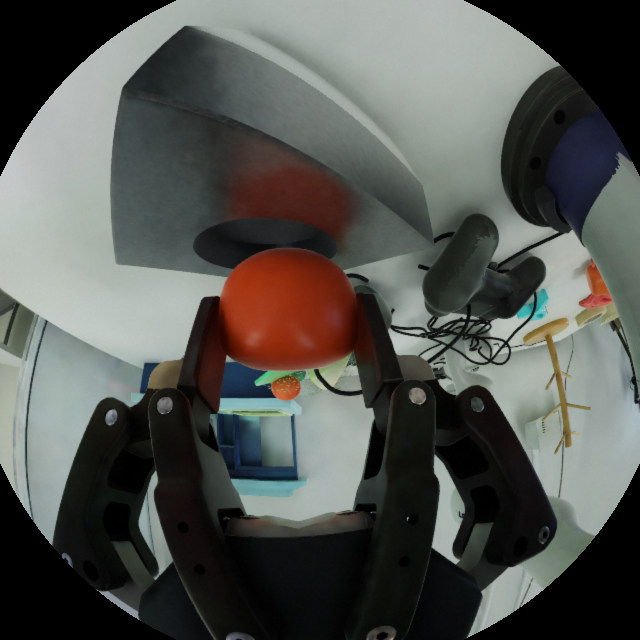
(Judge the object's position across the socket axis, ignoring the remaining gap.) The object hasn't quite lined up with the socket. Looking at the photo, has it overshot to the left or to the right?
It has overshot to the right.
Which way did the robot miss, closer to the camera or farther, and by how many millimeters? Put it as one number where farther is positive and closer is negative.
+8 mm
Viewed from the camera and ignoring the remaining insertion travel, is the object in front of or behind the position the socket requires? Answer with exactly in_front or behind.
behind
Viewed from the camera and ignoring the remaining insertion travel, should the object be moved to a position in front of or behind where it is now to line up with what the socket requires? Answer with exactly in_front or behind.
in_front
